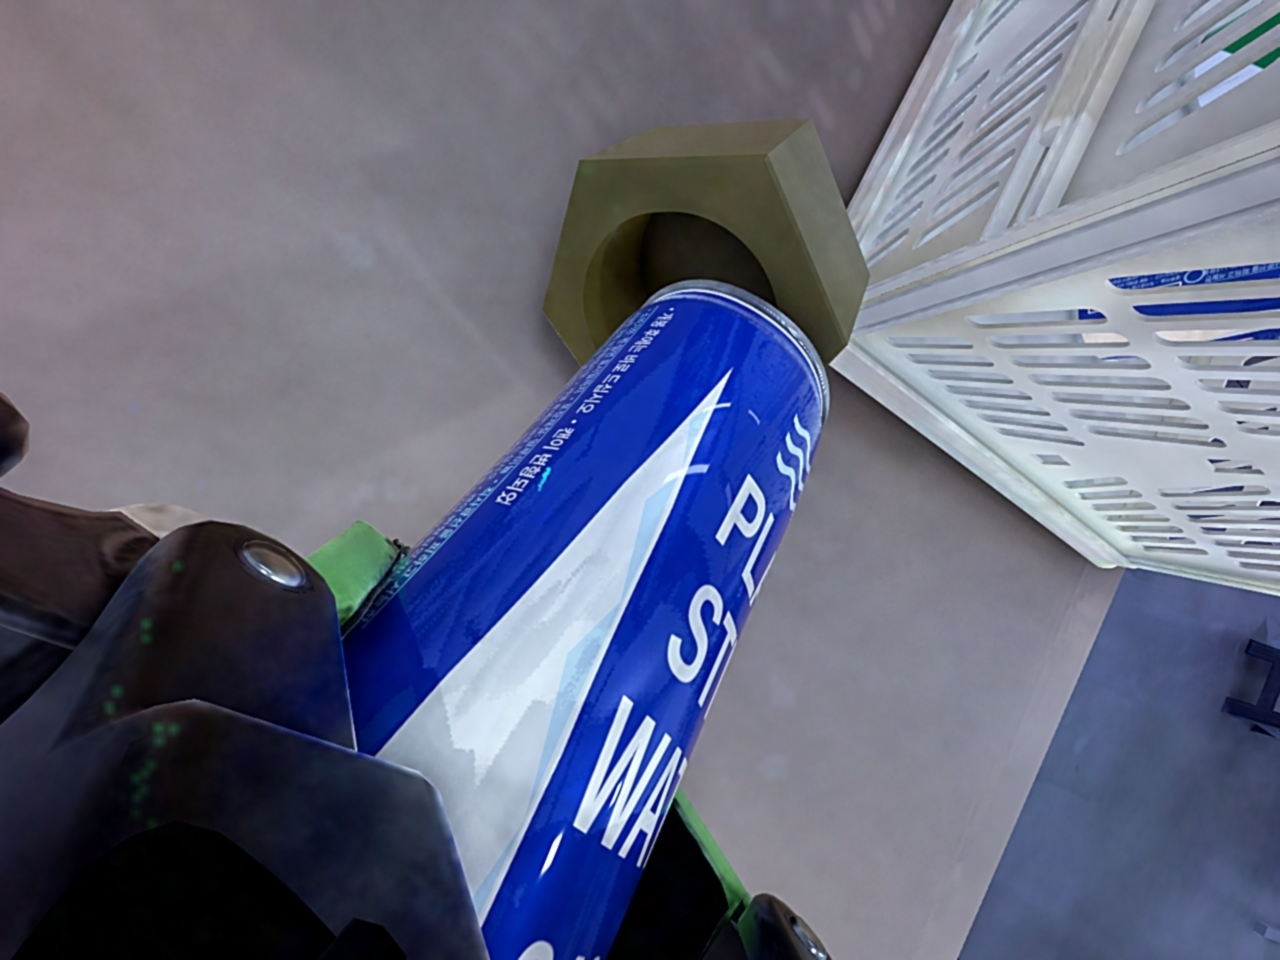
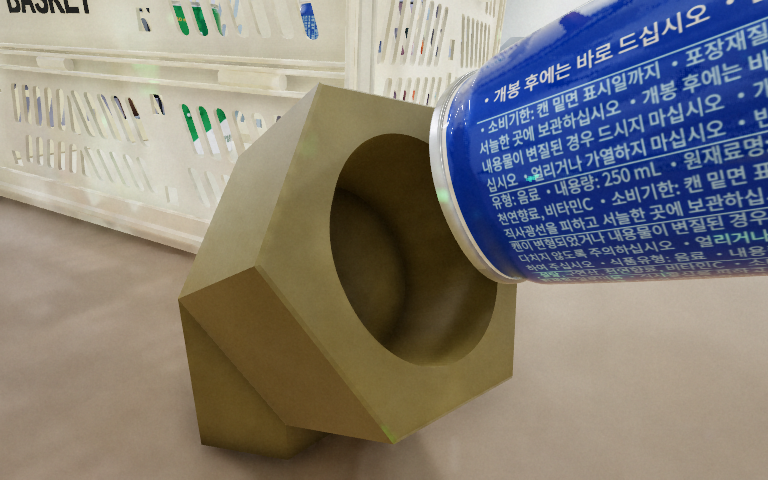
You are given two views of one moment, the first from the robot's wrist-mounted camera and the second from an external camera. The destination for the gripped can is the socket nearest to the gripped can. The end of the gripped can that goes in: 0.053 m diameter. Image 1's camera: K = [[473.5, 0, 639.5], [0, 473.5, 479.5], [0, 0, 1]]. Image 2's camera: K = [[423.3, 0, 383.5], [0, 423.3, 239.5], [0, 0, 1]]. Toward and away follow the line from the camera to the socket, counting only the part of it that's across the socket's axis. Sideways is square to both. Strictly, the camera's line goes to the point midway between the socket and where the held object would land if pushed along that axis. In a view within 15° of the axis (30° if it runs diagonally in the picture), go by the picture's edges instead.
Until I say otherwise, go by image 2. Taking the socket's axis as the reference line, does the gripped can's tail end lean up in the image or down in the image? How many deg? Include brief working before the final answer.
Leading end at (497, 177)
30 mm back along its center line: (640, 140)
If it were straight, that would be at (634, 123)
The difference has a component of 18.4 px down in the image
At about 5.39 px/mm, that's 18.4 / 5.39 = 3.4 mm
Its tail end leans asin(3.4 / 30) = 7° that way, so its leading end points up in the image
Answer: Down, 7°

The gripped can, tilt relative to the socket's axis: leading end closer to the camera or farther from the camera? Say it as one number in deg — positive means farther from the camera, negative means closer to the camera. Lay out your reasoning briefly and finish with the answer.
Leading end at (497, 177)
30 mm back along its center line: (640, 140)
If it were straight, that would be at (634, 123)
The difference has a component of 1.3 px farther from the camera
At about 1.49 px/mm, that's 1.3 / 1.49 = 0.9 mm
Its tail end leans asin(0.9 / 30) = 2° that way, so its leading end points closer to the camera
Answer: -2

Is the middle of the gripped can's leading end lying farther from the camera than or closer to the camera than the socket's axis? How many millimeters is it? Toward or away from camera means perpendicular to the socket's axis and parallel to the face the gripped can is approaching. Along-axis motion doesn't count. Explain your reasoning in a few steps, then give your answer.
Image 2: leading end at (497, 177), socket at (427, 244)
Image 1: leading end at (720, 383), socket at (673, 326)
Let g be the gap along the axis, d the offset away from image 2's camera, and s the offset downward in image 2
s ≈ -9.3 mm
In image 2 it looks 20.4 mm out along the axis: 0.75 g + 0.65 d + 0.04 s = 20.4
In image 1 it looks 17.1 mm across the axis (right is positive): 0.99 d - 0.16 s = 17.1
Solving: g = 14.0 mm, d = 15.8 mm
Answer: Farther, 15.8 mm
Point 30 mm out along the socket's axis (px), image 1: (622, 385)
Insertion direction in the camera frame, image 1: [0.43, -0.65, 0.63]
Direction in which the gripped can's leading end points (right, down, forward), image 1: [0.48, -0.70, 0.54]
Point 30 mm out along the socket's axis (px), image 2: (546, 208)
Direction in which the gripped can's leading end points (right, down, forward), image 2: [-0.70, 0.13, 0.70]
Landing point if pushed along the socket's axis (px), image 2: (452, 195)
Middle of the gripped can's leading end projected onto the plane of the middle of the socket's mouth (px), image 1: (737, 355)
